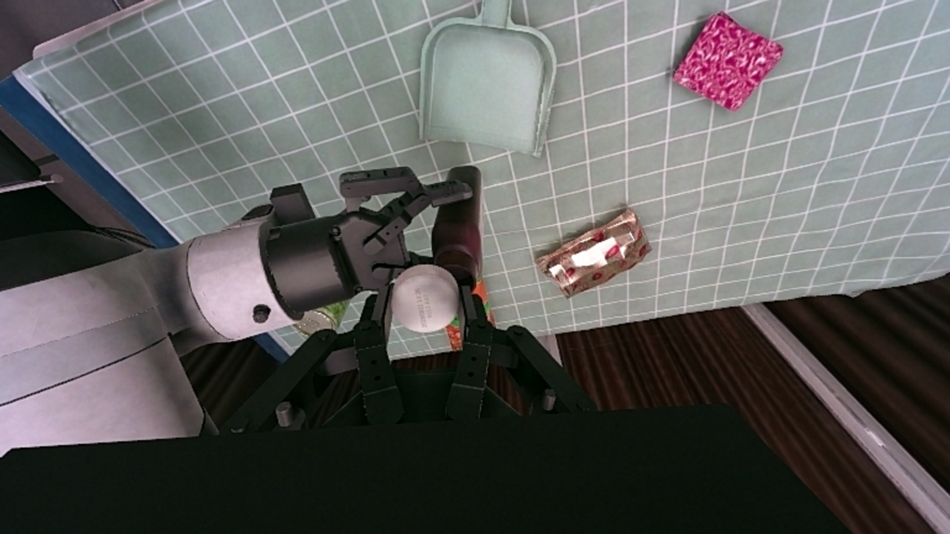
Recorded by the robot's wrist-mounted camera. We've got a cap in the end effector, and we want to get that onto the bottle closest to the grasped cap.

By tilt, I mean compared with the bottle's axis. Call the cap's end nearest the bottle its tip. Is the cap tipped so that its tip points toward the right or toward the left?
Its tip points toward the left.

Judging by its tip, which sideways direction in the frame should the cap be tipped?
Right

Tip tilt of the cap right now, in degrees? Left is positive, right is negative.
+6°

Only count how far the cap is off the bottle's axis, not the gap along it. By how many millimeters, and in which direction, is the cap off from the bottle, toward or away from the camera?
17.0 mm toward the camera

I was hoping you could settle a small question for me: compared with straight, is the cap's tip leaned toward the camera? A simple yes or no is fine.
No

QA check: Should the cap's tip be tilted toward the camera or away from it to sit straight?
The tip should be tilted 12° toward the camera.

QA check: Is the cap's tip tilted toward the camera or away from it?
The tip is tilted 12° away from the camera.

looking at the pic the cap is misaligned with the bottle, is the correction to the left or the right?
to the right

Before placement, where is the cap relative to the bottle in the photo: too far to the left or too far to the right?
It's too far to the left.
